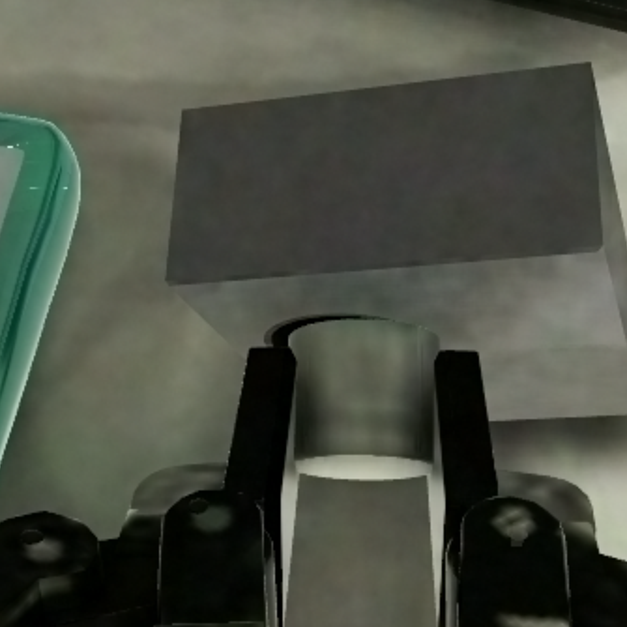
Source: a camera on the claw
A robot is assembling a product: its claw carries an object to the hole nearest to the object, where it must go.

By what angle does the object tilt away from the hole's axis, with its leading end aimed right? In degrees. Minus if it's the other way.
-1
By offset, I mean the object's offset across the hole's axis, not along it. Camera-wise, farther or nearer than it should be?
Nearer
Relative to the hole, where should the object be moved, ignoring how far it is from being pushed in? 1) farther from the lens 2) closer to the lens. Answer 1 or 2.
1
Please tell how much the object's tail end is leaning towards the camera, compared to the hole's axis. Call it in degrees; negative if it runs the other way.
-4
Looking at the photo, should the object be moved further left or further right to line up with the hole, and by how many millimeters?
Further left, 3.0 mm
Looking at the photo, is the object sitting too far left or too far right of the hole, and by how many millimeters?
Too far right, 3.0 mm
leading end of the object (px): (364, 339)
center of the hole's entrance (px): (344, 342)
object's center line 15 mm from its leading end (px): (363, 440)
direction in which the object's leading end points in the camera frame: [0.02, -0.92, 0.38]
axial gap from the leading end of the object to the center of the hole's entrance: 5.2 mm
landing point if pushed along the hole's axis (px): (365, 306)
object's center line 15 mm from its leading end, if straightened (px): (362, 438)
